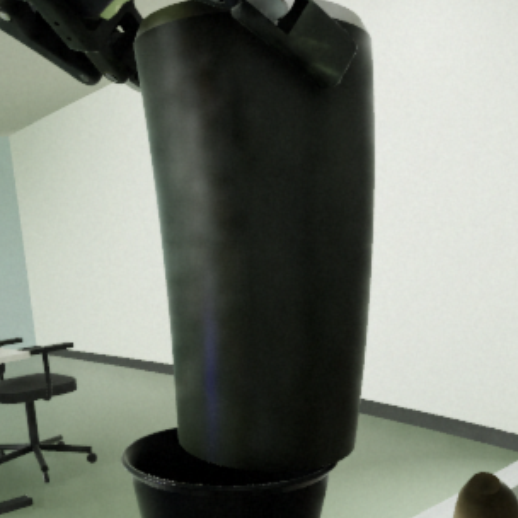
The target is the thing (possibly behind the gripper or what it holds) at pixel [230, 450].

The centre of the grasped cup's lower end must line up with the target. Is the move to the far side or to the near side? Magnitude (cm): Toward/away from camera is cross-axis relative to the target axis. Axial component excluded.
Hard to tell from this view: probably between 1.10 cm to the near side and 0.10 cm to the near side. A closer look or another angle would help.
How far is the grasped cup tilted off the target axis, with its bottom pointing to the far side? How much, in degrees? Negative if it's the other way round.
+3
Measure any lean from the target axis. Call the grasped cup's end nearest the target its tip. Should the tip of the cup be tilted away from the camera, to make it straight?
No
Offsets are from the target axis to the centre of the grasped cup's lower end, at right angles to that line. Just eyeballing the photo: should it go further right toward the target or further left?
It should go further left.
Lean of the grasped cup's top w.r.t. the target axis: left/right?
Right
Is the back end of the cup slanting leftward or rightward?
It slants rightward.
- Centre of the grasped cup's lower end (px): [266, 438]
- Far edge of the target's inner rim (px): [231, 423]
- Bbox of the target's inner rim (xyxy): [127, 424, 333, 486]
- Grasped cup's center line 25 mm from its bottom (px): [267, 376]
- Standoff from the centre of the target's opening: 0.33 cm
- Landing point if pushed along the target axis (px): [266, 446]
